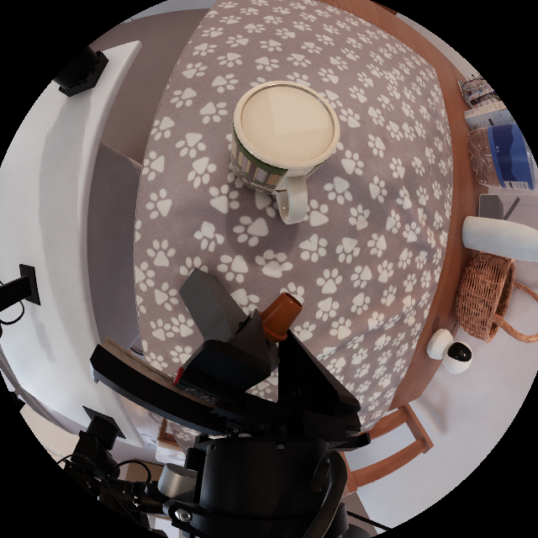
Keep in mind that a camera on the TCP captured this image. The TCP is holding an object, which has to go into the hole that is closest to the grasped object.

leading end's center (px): x=266, y=330
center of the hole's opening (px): x=255, y=336
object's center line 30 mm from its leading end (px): x=291, y=302
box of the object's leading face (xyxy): [252, 318, 279, 343]
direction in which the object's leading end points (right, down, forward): [-0.61, 0.78, 0.16]
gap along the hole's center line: 8.5 mm
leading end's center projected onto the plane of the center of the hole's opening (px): x=259, y=338
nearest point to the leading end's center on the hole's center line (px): x=262, y=329
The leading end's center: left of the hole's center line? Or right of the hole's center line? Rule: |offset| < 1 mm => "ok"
right
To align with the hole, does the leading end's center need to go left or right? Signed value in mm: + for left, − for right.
3.1
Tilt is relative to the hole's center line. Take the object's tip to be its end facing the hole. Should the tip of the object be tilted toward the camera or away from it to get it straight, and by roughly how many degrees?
Toward the camera, 6°
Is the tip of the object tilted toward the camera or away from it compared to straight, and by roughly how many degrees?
Away from the camera, 6°
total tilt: 6°
